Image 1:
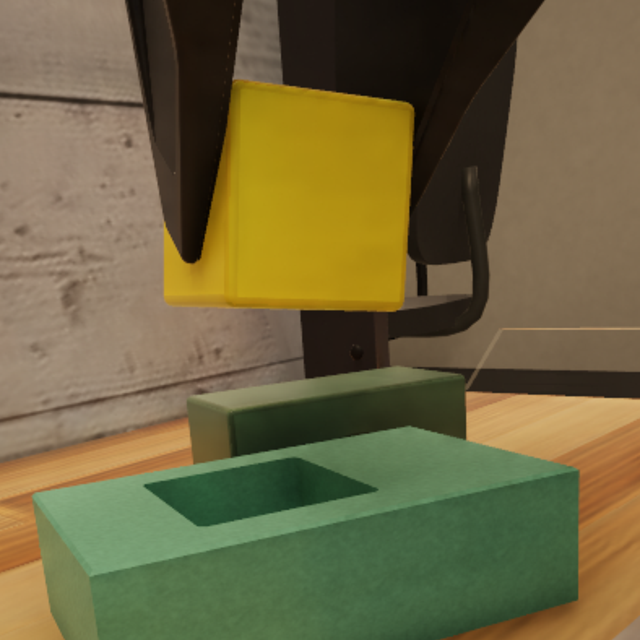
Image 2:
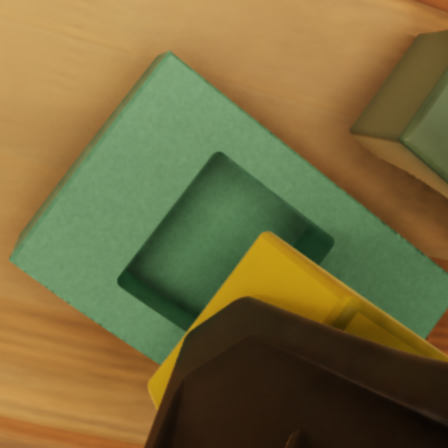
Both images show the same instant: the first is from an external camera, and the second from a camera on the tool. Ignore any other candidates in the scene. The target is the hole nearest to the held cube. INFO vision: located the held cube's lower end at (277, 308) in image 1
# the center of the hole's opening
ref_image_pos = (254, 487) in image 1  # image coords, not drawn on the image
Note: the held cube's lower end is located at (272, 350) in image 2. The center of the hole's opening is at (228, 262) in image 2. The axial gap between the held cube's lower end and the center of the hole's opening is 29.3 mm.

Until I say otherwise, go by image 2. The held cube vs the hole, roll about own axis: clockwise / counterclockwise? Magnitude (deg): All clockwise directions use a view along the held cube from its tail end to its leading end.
Counterclockwise, 1 degree

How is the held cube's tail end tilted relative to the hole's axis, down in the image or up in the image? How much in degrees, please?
Down, 4 degrees

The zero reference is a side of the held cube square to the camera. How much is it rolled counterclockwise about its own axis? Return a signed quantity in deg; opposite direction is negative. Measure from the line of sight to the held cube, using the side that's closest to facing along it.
+15

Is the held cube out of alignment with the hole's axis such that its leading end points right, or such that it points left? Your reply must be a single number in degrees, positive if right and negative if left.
-6

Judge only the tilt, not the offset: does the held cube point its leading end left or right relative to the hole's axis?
Left

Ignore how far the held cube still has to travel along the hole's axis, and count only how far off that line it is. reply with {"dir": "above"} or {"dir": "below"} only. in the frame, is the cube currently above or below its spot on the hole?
{"dir": "below"}

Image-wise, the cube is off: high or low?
Low
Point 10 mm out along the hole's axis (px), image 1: (248, 429)
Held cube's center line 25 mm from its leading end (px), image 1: (281, 139)
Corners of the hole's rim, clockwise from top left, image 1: (141, 484), (295, 456), (382, 490), (199, 528)
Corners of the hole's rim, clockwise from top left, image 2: (217, 148), (337, 240), (240, 366), (113, 282)
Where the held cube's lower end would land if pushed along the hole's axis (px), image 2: (232, 295)
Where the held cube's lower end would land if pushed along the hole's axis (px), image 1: (291, 488)

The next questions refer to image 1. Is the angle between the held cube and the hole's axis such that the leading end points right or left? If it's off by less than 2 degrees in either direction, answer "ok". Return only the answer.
Left
